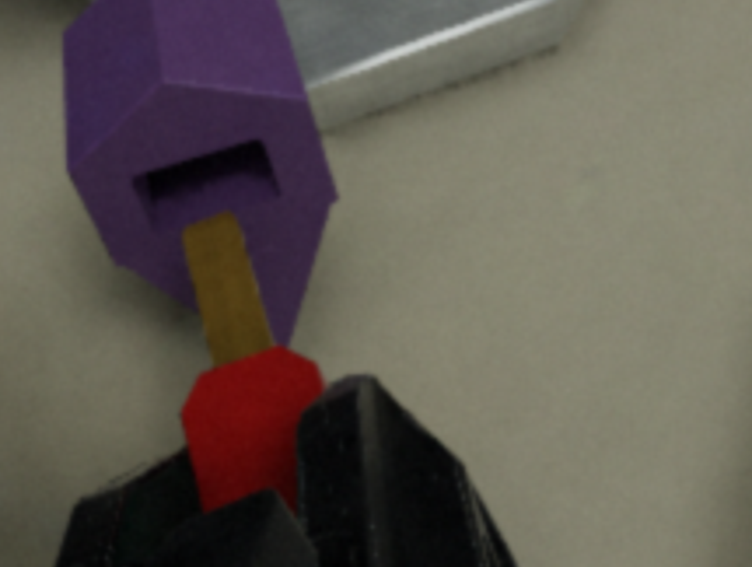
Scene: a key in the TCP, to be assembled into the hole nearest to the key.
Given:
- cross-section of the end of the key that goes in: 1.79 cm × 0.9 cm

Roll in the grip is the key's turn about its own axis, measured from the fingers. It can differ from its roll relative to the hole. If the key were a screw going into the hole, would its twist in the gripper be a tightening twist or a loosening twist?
It would be a tightening twist of 7 degrees.
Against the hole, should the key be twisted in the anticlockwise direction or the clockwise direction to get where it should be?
clockwise
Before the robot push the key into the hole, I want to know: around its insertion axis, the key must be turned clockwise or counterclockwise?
Clockwise
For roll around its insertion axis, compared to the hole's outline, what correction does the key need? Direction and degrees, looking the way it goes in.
Clockwise 4°
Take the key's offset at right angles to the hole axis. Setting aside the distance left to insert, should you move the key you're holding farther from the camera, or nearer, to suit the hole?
Farther
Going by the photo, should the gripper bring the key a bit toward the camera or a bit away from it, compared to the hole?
A bit away from the camera, 6.7 mm.
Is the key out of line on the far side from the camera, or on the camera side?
On the camera side, 6.7 mm.
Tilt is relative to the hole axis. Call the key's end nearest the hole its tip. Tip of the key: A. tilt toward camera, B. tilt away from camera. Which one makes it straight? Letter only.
B
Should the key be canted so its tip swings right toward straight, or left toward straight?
Right
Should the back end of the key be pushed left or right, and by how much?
Left, 3°
